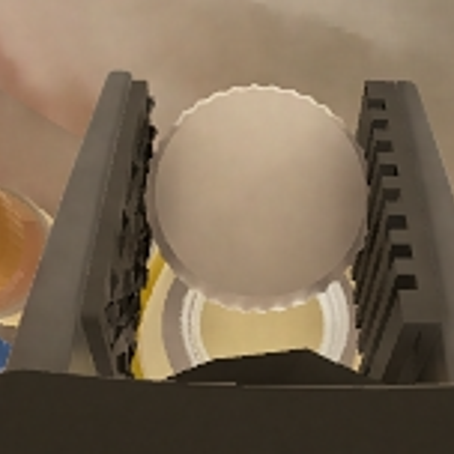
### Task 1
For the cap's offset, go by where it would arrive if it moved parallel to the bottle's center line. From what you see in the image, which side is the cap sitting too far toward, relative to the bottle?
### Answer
The left
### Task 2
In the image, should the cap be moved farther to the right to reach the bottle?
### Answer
Yes
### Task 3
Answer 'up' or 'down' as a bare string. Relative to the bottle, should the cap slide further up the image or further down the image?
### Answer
down
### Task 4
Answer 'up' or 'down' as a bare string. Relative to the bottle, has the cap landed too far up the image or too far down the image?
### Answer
up
